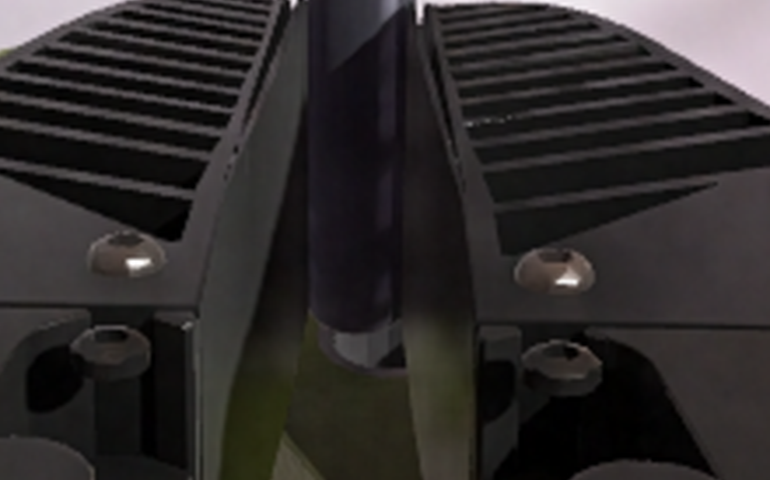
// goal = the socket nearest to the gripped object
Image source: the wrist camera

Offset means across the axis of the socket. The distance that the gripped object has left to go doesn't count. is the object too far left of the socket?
yes

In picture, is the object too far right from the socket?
No

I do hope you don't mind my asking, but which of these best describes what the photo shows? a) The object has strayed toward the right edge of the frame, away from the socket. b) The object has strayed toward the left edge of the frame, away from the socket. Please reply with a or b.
b

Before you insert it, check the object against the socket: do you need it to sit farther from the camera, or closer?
Farther

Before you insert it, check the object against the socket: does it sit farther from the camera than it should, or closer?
Closer
